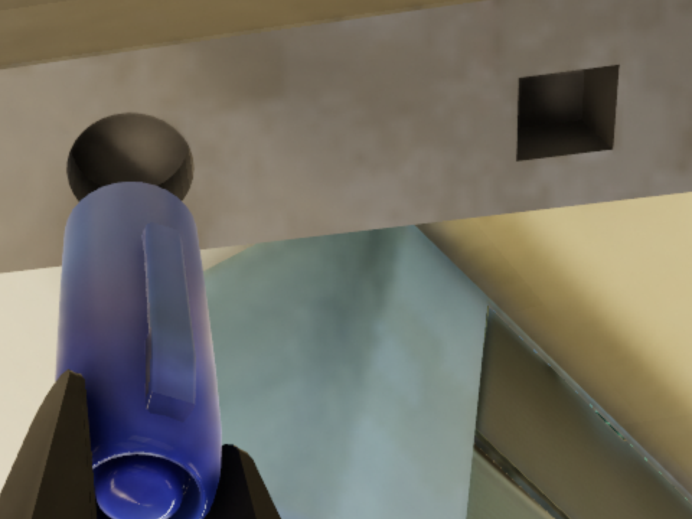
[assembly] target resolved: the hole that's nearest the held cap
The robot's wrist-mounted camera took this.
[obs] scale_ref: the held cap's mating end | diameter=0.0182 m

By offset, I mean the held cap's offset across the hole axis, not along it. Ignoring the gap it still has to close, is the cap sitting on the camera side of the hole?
Yes

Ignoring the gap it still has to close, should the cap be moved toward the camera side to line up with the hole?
No
